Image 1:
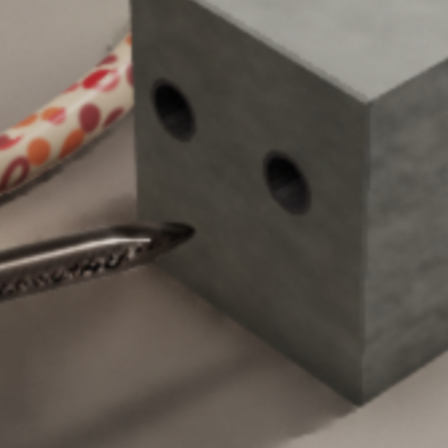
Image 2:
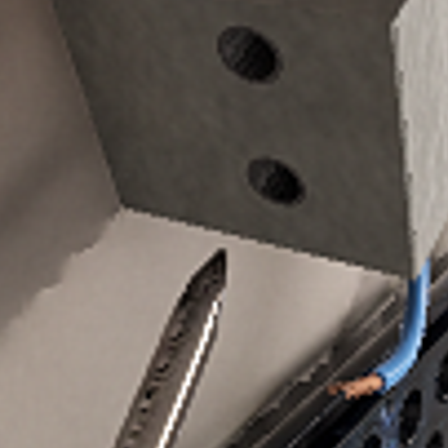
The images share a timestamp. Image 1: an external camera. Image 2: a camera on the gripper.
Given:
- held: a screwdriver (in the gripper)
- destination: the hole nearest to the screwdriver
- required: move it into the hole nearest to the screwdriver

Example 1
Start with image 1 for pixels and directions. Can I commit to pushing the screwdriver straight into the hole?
No. Tilt the screwdriver's back end 13° down in the image and 5° farther from the camera, pivoting on its leading end. Move the screwdriver 0.6 mm down in the image and 0.8 mm closer to the camera. Then guide it straight in.
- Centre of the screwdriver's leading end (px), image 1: (191, 230)
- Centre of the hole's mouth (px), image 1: (286, 183)
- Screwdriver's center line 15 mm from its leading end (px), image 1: (71, 260)
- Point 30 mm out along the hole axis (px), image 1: (67, 307)
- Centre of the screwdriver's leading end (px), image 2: (223, 253)
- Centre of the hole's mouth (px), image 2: (275, 182)
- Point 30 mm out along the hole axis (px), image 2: (147, 382)
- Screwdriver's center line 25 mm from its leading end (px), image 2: (149, 432)
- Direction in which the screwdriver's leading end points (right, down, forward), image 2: [0.32, -0.67, 0.67]
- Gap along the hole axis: 12.7 mm
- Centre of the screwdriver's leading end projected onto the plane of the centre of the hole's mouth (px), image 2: (273, 175)
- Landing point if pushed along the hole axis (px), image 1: (280, 180)
